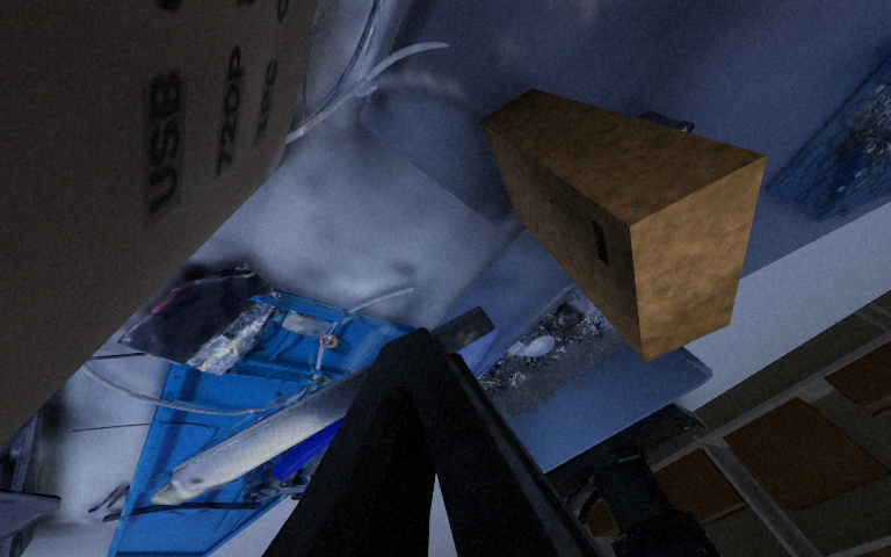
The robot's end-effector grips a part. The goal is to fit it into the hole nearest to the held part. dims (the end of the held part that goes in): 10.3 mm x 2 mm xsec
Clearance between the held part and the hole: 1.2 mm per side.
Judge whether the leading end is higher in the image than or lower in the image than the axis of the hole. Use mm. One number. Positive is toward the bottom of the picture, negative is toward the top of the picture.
3.2
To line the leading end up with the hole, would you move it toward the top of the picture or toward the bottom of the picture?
Up
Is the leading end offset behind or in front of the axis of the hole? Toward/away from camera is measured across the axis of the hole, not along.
Behind
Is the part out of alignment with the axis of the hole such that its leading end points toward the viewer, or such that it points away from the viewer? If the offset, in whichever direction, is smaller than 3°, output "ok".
ok
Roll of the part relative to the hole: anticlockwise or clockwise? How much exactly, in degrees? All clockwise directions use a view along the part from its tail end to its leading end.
Anticlockwise, 1°
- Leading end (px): x=488, y=317
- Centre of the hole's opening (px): x=600, y=244
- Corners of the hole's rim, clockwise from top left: x=591, y=219, x=602, y=228, x=609, y=268, x=599, y=258
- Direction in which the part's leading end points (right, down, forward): [0.86, -0.50, -0.14]
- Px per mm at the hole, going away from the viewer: 1.5
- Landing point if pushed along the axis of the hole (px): x=602, y=259
